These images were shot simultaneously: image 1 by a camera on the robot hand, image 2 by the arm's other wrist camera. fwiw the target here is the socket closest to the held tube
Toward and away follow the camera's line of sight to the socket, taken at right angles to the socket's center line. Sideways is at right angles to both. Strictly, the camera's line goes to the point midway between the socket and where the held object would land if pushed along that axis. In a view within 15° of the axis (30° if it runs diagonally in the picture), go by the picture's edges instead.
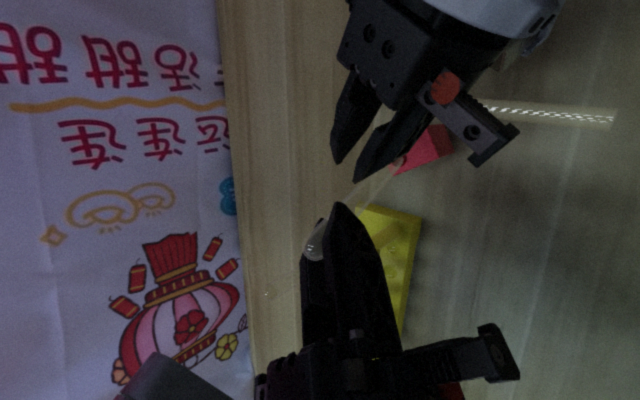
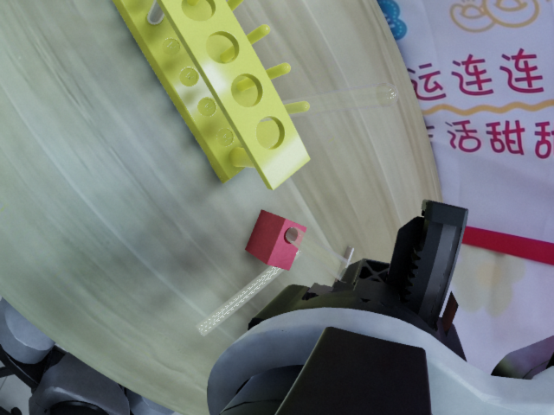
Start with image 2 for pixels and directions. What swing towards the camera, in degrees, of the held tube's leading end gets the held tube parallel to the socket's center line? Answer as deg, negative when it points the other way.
14

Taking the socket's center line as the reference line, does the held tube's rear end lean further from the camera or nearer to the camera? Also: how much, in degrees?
14° nearer

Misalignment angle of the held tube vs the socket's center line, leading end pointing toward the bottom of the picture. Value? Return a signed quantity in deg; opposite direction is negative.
-5

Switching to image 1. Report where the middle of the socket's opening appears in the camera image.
(398, 158)

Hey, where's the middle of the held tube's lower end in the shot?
(395, 159)

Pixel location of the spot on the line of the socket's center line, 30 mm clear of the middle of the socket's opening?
(382, 162)

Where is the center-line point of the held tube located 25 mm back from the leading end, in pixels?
(386, 168)

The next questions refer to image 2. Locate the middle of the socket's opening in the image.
(290, 235)

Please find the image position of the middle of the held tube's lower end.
(293, 234)

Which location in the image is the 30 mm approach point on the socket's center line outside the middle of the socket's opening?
(311, 244)

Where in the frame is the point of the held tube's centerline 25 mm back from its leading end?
(303, 242)

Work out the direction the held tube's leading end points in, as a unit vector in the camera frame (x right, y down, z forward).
[-0.31, -0.17, 0.94]

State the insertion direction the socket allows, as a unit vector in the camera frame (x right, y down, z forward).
[-0.54, -0.18, 0.82]

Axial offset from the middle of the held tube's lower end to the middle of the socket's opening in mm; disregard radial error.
3 mm

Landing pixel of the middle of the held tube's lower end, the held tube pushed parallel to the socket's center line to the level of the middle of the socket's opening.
(291, 233)

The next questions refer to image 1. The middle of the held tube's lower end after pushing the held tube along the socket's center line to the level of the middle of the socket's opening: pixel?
(396, 159)

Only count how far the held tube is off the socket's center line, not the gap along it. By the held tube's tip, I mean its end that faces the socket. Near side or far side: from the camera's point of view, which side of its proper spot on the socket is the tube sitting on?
Far side
